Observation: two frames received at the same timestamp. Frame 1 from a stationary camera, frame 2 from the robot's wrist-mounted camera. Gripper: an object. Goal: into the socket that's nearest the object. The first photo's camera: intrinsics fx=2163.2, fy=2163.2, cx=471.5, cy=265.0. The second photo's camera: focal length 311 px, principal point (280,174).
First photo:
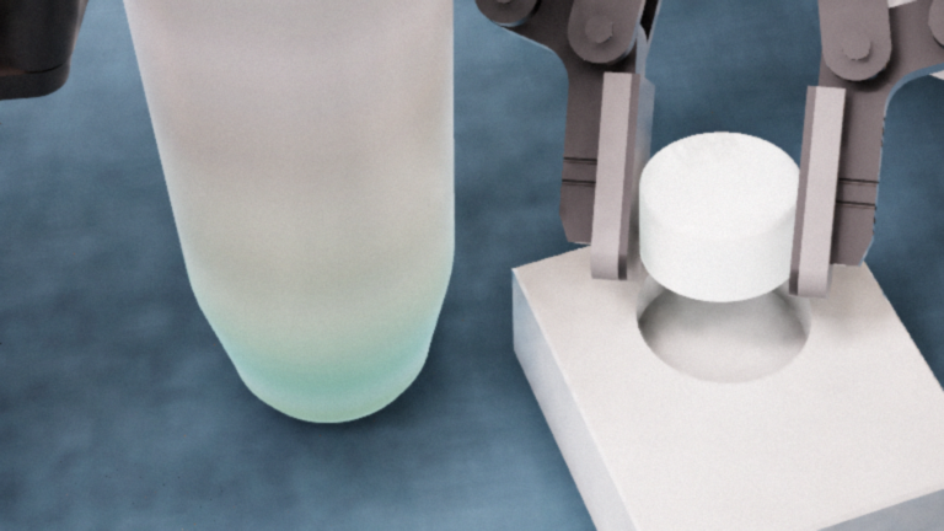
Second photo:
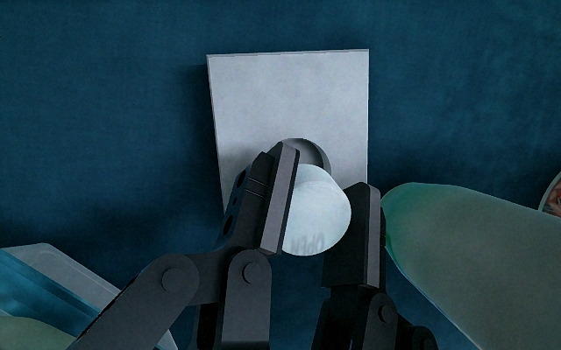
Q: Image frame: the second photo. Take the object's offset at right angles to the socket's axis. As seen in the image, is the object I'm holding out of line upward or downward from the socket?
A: downward
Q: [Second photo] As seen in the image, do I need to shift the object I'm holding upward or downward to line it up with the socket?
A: upward
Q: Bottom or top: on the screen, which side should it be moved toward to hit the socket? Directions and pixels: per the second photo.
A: top
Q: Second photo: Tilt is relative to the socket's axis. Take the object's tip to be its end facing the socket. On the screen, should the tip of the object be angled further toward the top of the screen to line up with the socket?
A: No
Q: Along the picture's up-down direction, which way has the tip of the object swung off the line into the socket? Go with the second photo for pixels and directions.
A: Upward
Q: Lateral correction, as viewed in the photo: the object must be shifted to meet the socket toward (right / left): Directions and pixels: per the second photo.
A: Right
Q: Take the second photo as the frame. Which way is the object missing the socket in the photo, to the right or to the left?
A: It's missing it to the left.
